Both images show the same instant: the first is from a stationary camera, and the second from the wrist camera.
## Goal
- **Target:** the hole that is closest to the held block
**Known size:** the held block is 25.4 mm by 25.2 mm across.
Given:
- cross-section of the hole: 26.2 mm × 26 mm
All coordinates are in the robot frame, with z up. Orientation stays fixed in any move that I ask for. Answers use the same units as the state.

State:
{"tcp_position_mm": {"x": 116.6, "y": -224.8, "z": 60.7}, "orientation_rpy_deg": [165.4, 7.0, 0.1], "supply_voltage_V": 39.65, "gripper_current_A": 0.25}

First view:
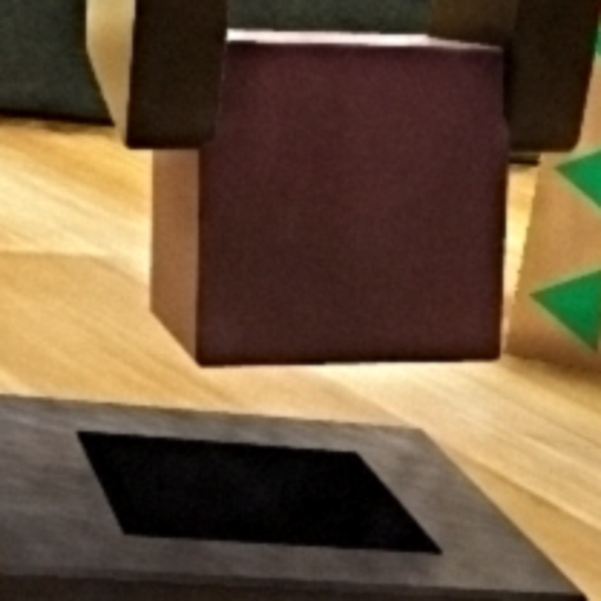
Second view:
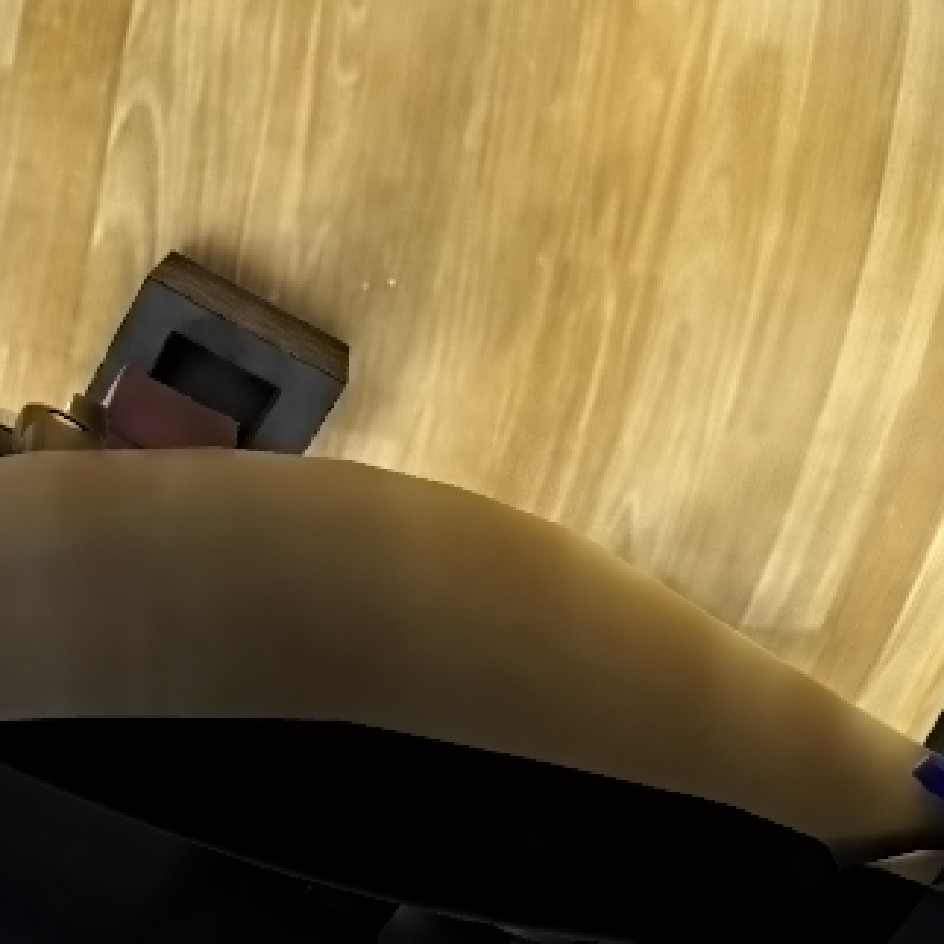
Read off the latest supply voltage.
39.65 V
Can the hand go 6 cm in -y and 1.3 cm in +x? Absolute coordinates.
{"x": 129.6, "y": -284.8, "z": 60.7}
